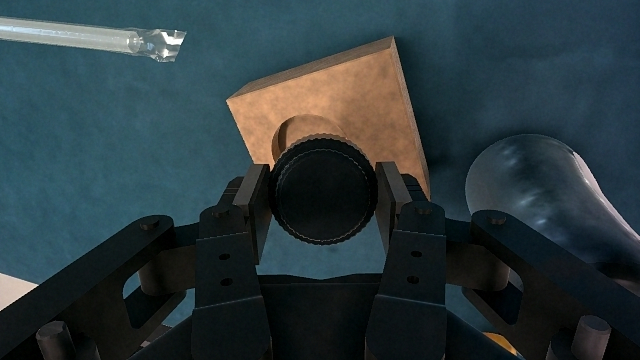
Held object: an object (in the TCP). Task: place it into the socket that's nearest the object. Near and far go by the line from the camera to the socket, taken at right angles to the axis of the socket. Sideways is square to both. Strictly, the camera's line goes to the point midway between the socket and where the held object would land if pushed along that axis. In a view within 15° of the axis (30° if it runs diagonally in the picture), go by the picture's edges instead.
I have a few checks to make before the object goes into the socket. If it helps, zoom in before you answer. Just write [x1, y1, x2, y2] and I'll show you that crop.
[240, 60, 480, 300]
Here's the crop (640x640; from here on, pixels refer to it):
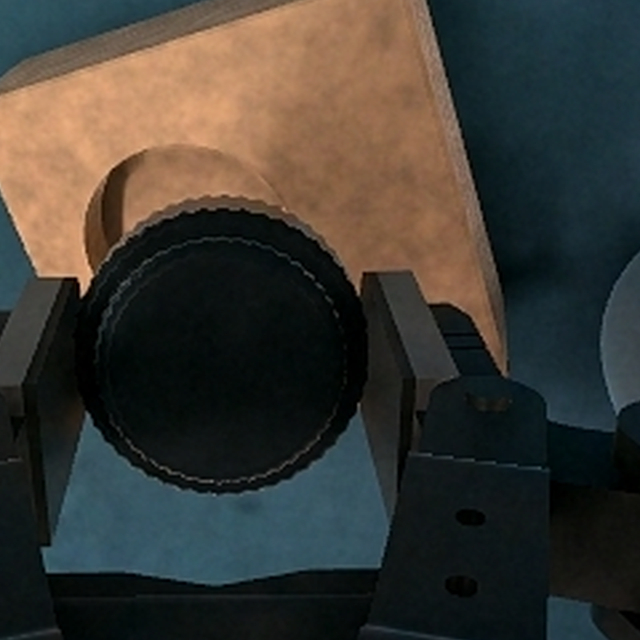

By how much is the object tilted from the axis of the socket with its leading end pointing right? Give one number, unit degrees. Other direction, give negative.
-4

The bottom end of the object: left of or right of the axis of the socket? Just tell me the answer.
Right

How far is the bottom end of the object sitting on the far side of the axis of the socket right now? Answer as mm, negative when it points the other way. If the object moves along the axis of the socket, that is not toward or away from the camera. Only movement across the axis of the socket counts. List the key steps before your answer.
Leading end at (222, 330), socket at (187, 247)
Gap along the axis ≈ 49.2 mm
Pushed straight in, it lands at (270, 207)
Its miss has a component of 71.4 px closer to the camera
Scale that way ≈ 4.67 px/mm
Offset = 71.4 / 4.67 = 15.3 mm
=> -15.3

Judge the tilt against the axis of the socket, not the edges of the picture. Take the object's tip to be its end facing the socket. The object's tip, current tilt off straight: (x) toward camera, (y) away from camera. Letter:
y

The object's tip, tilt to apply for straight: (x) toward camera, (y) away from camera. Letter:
x
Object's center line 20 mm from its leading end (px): (221, 367)
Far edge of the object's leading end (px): (169, 449)
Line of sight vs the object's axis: 14 degrees
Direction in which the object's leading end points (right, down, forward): [0.01, -0.24, 0.97]
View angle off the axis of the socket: 28 degrees
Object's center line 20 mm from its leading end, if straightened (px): (194, 400)
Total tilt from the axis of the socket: 18 degrees
